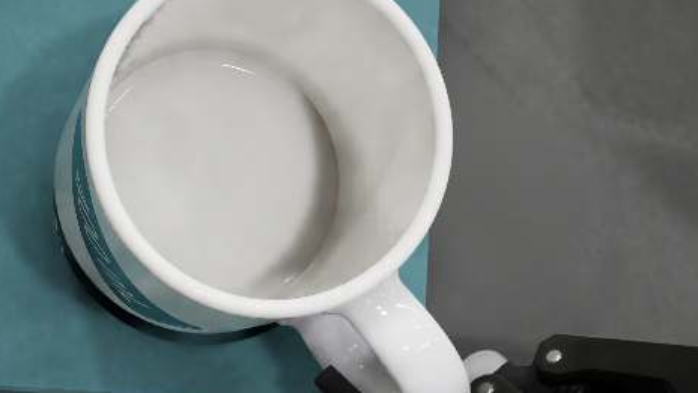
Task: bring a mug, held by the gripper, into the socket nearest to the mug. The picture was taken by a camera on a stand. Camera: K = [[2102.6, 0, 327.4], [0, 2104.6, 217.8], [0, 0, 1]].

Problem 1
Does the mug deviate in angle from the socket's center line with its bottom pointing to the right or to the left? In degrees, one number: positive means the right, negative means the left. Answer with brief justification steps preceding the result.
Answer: Bottom at [204, 183]
50 mm back along its center line: [234, 161]
If it were straight, that would be at [204, 142]
The difference has a component of 30.1 px to the right
At about 3.88 px/mm, that's 30.1 / 3.88 = 7.8 mm
Its tail end leans asin(7.8 / 50) = 9° that way, so its bottom points to the left
Answer: -9

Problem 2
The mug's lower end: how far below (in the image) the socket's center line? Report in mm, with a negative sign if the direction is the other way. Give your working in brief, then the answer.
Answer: Bottom at [204, 183], socket at [203, 196]
Gap along the axis ≈ 13.5 mm
Pushed straight in, it lands at [204, 193]
Its miss has a component of 3.1 px toward the top of the picture
Scale that way ≈ 3.4 px/mm
Offset = 3.1 / 3.4 = 0.9 mm
Answer: -0.9

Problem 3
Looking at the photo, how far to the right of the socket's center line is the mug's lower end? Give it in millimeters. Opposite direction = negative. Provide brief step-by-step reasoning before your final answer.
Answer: Bottom at [204, 183], socket at [203, 196]
Gap along the axis ≈ 13.5 mm
Pushed straight in, it lands at [204, 193]
Its miss has a component of 1.4 px to the right
Scale that way ≈ 3.48 px/mm
Offset = 1.4 / 3.48 = 0.4 mm
Answer: 0.4

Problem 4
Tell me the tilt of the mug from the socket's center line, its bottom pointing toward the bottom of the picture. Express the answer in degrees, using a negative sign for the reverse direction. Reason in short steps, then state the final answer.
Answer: Bottom at [204, 183]
50 mm back along its center line: [234, 161]
If it were straight, that would be at [204, 142]
The difference has a component of 18.3 px toward the bottom of the picture
At about 3.78 px/mm, that's 18.3 / 3.78 = 4.8 mm
Its tail end leans asin(4.8 / 50) = 6° that way, so its bottom points toward the top of the picture
Answer: -6
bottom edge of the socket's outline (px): [201, 345]
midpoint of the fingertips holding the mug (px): [361, 370]
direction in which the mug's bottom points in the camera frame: [-0.21, 0.10, 0.97]
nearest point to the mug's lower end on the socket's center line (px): [203, 186]
